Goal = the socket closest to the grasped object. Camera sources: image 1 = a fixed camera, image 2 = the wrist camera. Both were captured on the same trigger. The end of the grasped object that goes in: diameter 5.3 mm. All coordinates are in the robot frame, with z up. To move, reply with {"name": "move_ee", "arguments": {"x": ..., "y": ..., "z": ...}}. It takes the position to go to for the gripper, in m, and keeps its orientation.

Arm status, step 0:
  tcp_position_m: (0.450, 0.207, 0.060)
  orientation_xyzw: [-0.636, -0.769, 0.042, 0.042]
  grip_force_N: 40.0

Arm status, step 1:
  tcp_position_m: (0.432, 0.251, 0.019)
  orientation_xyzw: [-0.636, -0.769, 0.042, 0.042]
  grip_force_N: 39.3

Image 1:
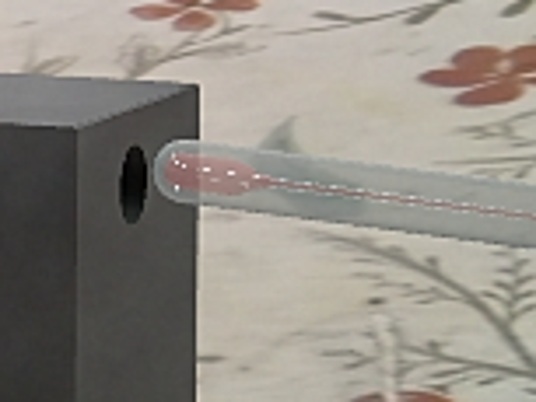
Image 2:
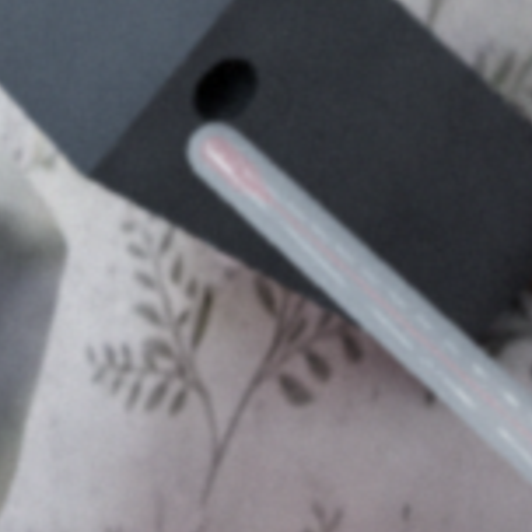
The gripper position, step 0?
(0.450, 0.207, 0.060)
